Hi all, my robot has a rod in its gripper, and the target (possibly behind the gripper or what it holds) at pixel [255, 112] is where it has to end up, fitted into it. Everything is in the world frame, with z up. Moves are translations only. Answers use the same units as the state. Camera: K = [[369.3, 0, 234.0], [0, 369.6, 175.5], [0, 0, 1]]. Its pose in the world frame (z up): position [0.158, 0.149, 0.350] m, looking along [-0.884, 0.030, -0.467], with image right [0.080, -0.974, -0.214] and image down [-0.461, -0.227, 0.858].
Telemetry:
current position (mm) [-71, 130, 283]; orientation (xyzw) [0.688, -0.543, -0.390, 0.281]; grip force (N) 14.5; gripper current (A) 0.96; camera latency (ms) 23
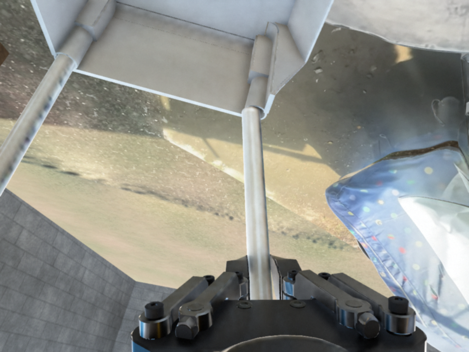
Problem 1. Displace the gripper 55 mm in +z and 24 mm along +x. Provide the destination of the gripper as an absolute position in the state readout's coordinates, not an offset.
[-47, 130, 338]
